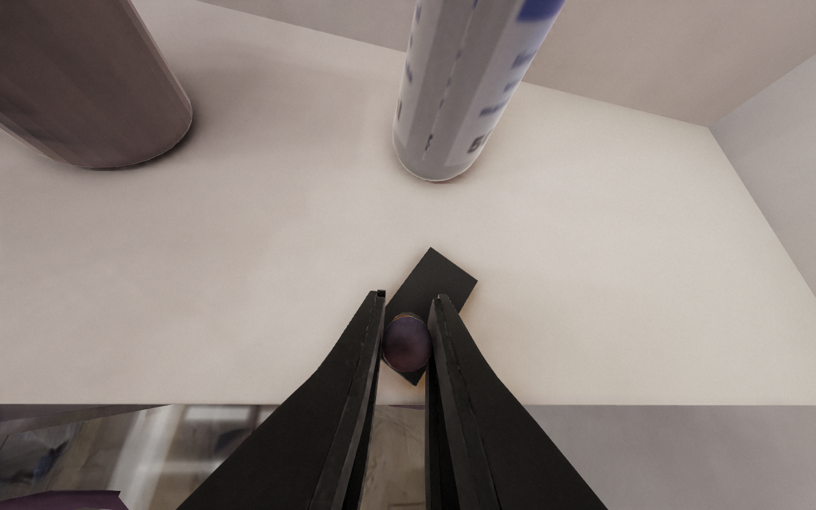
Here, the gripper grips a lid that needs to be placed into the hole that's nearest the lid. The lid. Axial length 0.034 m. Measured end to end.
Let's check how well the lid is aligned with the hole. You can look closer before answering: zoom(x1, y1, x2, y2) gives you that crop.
zoom(350, 270, 490, 410)
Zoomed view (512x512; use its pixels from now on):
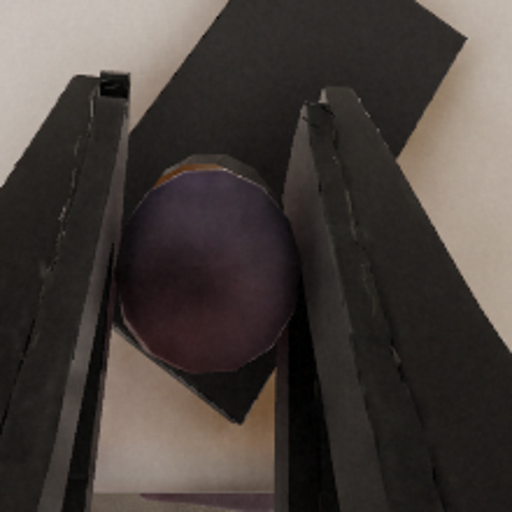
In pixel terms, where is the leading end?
(191, 284)
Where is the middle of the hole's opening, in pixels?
(213, 230)
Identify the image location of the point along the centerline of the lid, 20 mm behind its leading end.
(200, 275)
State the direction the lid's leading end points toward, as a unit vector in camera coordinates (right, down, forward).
[-0.06, 0.37, 0.93]
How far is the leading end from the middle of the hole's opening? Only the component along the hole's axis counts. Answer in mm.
Hard to tell when looking along the axis: roughly 0 to 13 mm. A side view would help.
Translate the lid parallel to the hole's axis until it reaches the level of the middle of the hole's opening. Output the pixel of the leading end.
(180, 289)
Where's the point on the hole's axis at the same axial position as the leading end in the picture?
(226, 222)
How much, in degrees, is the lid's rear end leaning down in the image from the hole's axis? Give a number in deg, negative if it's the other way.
2
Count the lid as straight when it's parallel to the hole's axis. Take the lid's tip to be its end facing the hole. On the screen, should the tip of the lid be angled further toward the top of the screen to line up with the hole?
No
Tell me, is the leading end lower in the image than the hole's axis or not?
yes
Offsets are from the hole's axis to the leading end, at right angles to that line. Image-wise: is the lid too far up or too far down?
Too far down
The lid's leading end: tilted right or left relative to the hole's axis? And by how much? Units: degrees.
8° right
